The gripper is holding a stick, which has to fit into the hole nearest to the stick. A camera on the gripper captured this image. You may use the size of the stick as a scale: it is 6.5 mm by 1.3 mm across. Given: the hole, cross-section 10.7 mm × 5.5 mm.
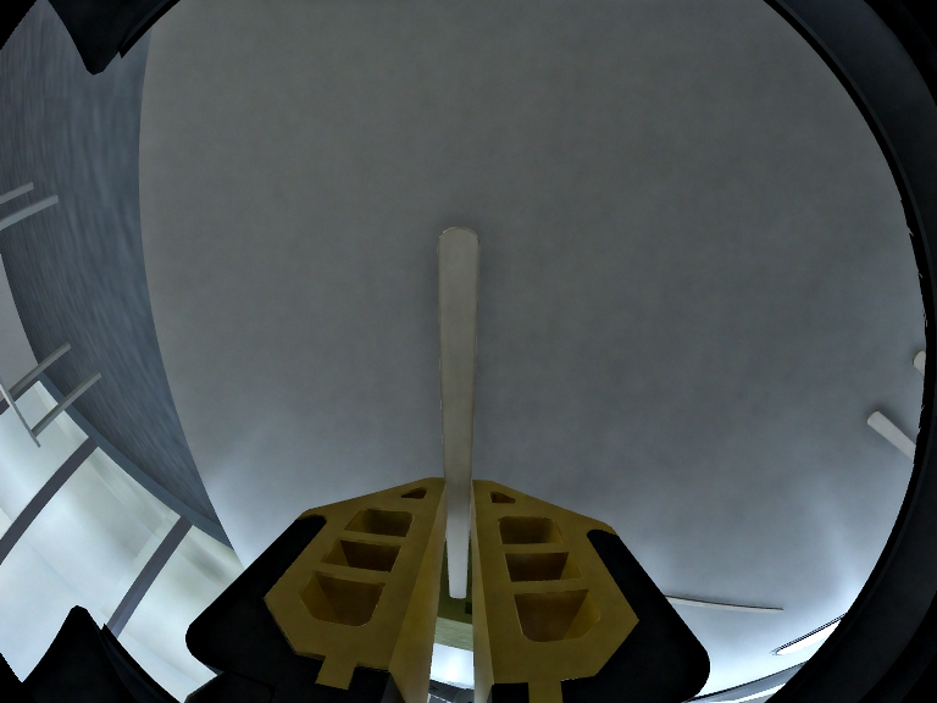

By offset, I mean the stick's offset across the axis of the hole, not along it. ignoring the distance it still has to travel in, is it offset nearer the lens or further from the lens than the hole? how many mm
further from the lens, 2.9 mm
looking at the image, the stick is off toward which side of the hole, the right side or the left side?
the left side
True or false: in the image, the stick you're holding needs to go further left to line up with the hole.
False
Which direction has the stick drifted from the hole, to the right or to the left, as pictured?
It has drifted to the left.
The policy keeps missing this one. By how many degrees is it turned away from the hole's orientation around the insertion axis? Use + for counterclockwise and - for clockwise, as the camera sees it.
9°
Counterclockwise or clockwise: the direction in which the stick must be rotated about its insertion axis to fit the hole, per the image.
clockwise
